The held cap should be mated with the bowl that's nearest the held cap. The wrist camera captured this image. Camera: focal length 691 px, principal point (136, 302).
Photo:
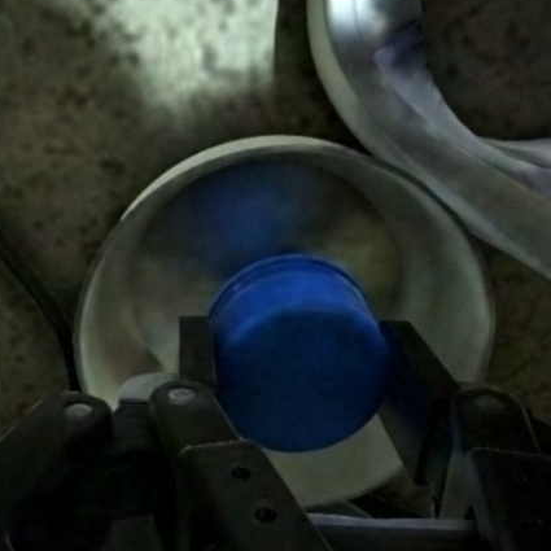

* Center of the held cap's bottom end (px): (285, 330)
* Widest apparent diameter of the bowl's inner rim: 412 px
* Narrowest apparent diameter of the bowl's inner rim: 352 px
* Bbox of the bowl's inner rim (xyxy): [80, 153, 488, 508]
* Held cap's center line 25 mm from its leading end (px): (301, 382)
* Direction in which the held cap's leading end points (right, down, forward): [0.06, -0.43, 0.90]
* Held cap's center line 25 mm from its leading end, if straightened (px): (301, 382)
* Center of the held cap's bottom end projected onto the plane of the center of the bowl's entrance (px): (282, 320)

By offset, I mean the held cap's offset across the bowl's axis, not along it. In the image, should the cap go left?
Yes

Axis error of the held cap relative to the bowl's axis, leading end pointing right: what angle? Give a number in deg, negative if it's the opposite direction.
0.3

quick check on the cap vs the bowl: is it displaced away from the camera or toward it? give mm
toward the camera, 9.1 mm
